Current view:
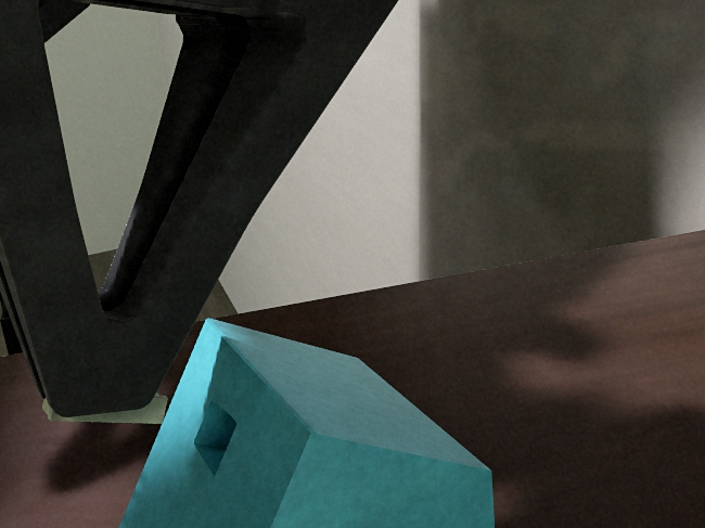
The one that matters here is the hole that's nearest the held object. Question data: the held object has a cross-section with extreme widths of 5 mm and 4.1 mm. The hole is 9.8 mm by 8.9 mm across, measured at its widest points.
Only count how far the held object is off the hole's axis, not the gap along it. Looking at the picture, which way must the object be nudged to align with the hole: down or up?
Down
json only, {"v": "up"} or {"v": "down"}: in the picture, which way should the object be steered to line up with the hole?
{"v": "down"}
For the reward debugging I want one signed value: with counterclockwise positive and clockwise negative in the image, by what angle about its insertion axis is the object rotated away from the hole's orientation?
8.1°
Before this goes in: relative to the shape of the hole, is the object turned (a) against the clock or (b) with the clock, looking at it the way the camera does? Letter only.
a
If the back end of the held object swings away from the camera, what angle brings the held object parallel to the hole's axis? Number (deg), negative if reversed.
+0.7
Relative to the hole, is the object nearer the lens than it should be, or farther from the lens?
Farther
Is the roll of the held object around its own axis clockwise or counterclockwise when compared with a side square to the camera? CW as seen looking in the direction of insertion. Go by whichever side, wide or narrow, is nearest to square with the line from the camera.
clockwise
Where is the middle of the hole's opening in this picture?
(214, 434)
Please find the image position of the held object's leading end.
(159, 405)
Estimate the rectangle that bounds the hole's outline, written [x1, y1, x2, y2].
[194, 400, 236, 475]
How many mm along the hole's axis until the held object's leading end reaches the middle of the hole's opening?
8.5 mm
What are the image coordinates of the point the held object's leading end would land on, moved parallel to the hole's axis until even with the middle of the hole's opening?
(206, 415)
